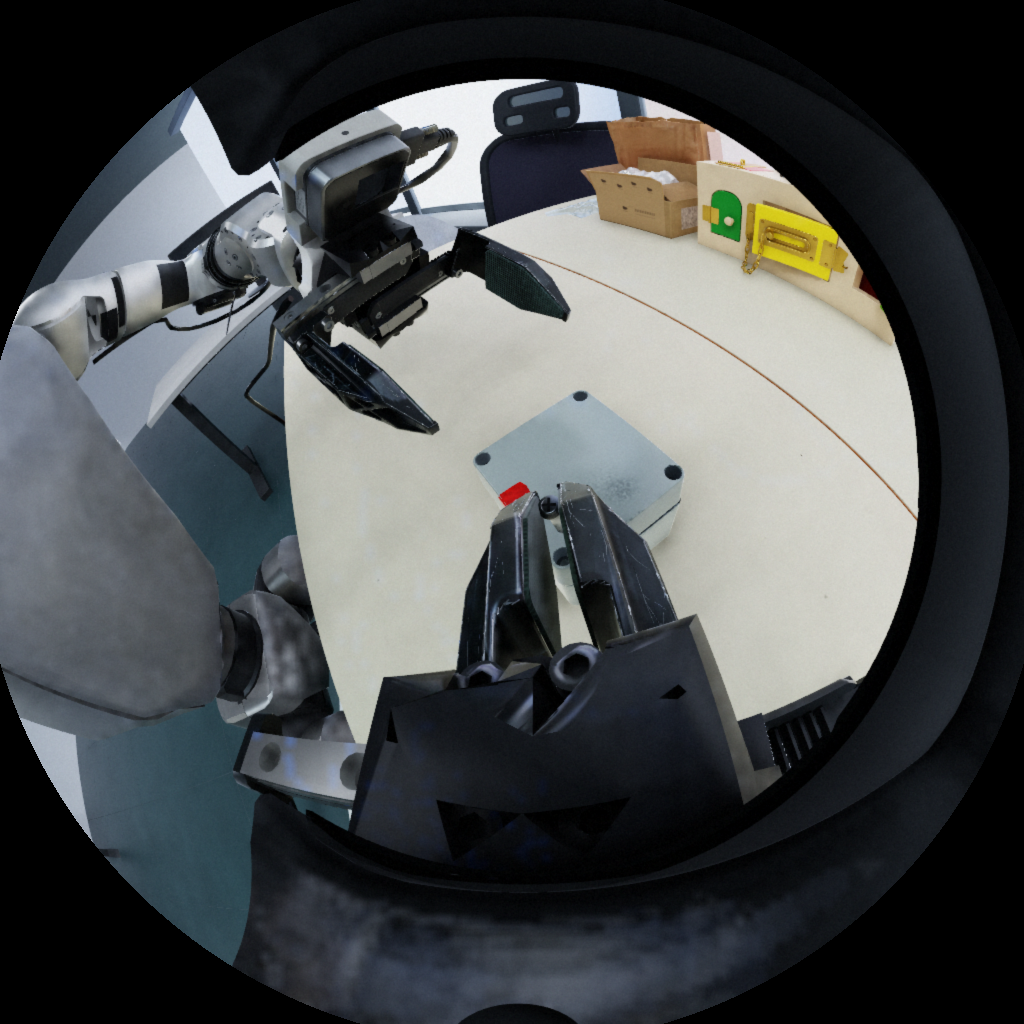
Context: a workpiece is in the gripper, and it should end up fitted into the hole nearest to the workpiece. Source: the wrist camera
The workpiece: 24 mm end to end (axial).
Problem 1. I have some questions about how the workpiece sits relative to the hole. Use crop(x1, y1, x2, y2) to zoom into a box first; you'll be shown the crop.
crop(490, 440, 640, 590)
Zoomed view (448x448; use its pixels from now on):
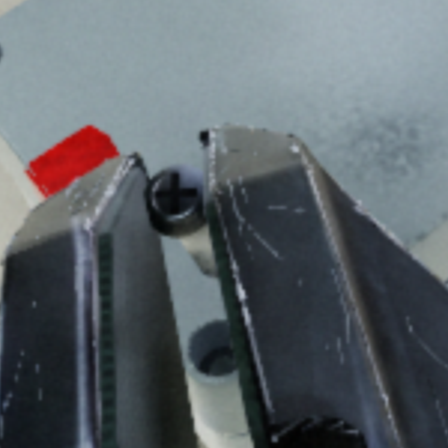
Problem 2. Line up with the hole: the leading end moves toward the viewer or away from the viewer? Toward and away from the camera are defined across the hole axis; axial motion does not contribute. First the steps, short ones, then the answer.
Leading end at (218, 263), hole at (217, 347)
Gap along the axis ≈ 25.7 mm
Pushed straight in, it lands at (240, 348)
Its miss has a component of 7.4 px toward the viewer
Scale that way ≈ 6.75 px/mm
Offset = 7.4 / 6.75 = 1.1 mm
Answer: away
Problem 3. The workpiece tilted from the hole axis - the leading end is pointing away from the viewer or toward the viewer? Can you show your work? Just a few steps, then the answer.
If it were straight, the workpiece would be seen about 28° from end-on
It's seen about 19° from end-on
Its rear end leans 28 - 19 = 9° toward the viewer, so its leading end points away from the viewer
Answer: away
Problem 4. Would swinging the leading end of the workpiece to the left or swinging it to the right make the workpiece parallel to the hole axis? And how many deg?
left, 6 degrees
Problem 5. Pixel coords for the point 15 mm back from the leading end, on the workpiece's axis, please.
(193, 222)
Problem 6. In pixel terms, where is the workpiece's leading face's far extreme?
(212, 246)
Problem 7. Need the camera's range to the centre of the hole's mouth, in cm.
15.0 cm
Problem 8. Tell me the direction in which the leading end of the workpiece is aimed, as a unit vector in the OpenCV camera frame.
[0.30, 0.32, 0.90]
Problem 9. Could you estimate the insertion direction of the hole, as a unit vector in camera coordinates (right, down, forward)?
[0.24, 0.49, 0.84]
